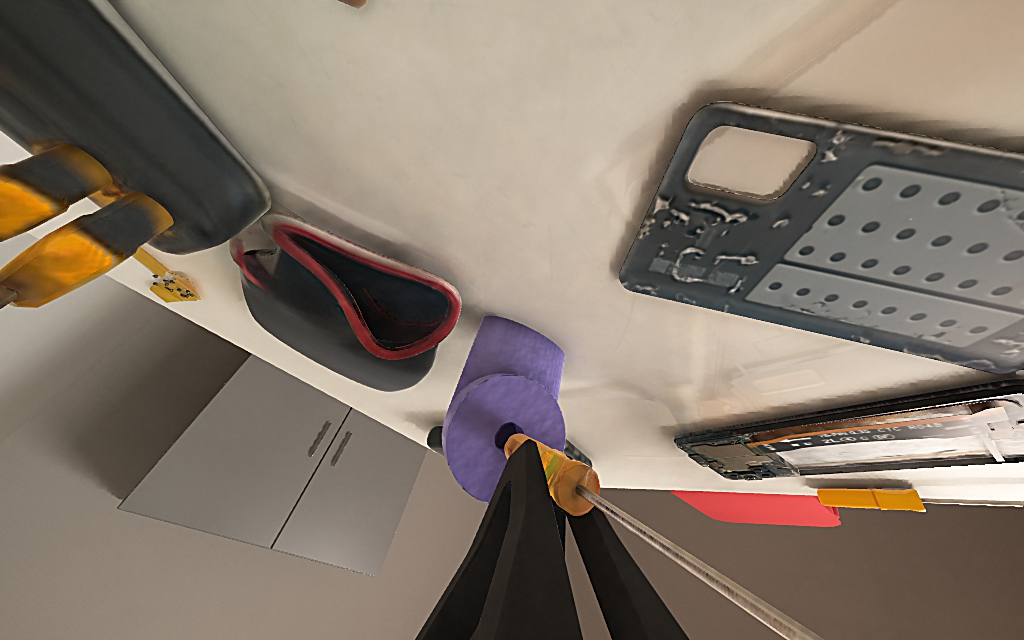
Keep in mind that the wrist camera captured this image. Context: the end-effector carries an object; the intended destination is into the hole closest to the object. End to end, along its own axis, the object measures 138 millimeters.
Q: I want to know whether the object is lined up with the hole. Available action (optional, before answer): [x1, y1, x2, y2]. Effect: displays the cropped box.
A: [480, 380, 580, 480]
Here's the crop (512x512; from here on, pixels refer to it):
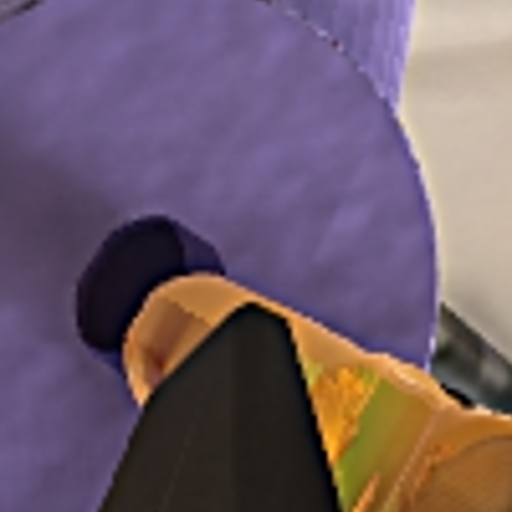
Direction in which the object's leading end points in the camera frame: [-0.32, 0.13, 0.94]
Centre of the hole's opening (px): (152, 299)
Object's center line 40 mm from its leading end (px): (398, 487)
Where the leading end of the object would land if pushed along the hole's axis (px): (183, 342)
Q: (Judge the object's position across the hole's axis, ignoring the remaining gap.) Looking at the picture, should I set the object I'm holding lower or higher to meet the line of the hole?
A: higher
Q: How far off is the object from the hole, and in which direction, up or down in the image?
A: 3.8 mm down
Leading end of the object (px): (186, 344)
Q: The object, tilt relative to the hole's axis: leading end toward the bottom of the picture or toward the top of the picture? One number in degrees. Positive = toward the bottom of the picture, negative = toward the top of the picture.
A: 0.7
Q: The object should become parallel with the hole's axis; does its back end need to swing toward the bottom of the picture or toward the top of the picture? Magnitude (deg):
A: Down, 0.7 deg
